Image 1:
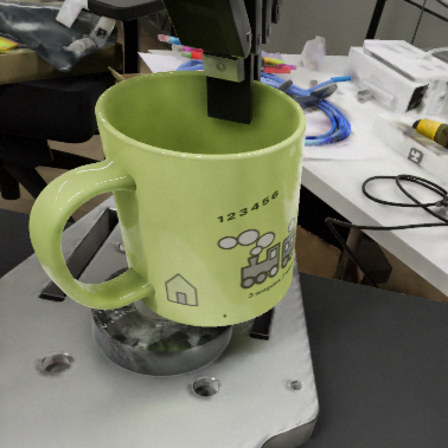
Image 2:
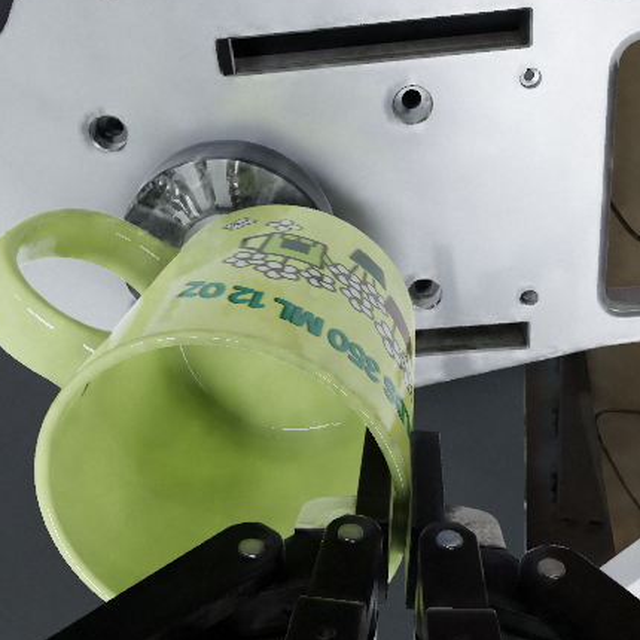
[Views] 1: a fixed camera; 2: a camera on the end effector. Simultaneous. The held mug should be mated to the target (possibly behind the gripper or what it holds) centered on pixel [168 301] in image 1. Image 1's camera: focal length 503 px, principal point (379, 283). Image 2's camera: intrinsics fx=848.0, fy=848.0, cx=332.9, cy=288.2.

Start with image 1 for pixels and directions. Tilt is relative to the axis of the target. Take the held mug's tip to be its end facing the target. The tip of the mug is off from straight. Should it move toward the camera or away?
toward
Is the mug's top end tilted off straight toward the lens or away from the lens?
Toward the lens, 2 degrees.
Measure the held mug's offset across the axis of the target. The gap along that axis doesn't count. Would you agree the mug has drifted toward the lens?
No
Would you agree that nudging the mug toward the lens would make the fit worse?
No
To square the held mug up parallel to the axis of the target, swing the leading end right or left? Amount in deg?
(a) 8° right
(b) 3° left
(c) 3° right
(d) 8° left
d
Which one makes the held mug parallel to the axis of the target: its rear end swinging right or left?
right
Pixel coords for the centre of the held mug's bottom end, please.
(215, 273)
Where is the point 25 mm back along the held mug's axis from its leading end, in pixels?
(213, 237)
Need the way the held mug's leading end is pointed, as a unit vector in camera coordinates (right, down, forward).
[-0.17, 0.74, 0.65]
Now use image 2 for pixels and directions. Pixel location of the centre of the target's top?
(225, 263)
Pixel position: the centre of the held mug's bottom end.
(286, 326)
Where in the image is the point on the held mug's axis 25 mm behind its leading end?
(273, 361)
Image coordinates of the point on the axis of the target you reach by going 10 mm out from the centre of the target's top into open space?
(221, 277)
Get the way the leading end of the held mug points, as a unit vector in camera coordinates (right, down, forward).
[0.11, -0.38, 0.92]
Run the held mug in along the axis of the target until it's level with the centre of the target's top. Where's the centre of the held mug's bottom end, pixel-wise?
(288, 309)
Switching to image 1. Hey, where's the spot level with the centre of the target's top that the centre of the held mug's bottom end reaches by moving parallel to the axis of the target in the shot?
(213, 287)
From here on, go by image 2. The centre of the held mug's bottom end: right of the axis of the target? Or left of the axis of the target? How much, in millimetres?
23.9 mm right
